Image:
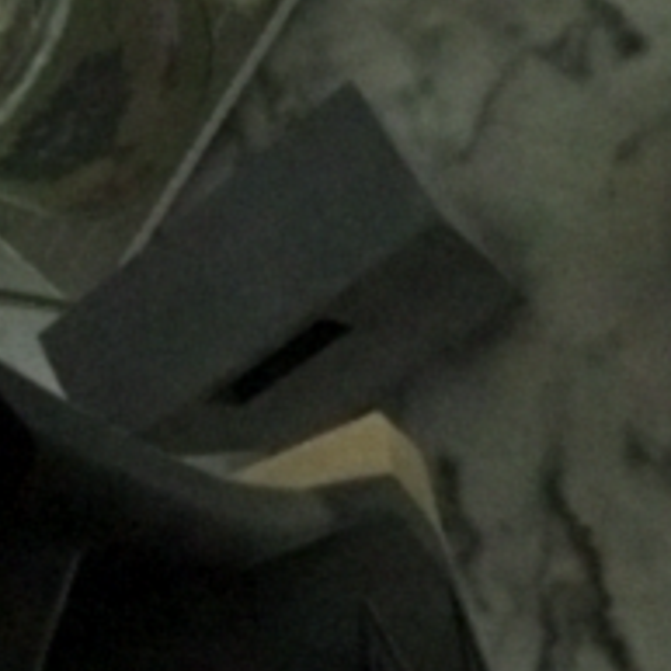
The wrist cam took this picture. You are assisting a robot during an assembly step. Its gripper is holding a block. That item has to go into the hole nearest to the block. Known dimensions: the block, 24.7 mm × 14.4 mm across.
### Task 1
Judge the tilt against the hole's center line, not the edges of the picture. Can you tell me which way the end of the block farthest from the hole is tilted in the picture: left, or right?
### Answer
Left
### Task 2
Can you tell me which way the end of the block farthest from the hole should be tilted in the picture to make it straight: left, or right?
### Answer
Right
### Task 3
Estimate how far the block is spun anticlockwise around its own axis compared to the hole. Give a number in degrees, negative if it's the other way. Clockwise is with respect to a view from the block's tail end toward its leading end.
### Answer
-3
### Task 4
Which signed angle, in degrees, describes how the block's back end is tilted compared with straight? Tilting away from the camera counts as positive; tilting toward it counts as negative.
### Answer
-23°
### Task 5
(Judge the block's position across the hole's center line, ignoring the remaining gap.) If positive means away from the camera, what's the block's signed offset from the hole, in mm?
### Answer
-16 mm
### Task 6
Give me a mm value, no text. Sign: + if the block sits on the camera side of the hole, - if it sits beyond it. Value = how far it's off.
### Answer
16
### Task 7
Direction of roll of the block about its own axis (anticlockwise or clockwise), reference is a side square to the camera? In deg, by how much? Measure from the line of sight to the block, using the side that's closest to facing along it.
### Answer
24° anticlockwise
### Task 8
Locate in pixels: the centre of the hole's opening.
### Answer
[279, 364]
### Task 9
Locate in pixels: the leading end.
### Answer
[323, 463]
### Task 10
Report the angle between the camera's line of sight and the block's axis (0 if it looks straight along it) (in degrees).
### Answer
61
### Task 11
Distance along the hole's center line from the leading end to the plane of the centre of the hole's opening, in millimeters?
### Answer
20 mm
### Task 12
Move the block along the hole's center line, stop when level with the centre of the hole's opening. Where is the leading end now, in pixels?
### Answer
[256, 345]
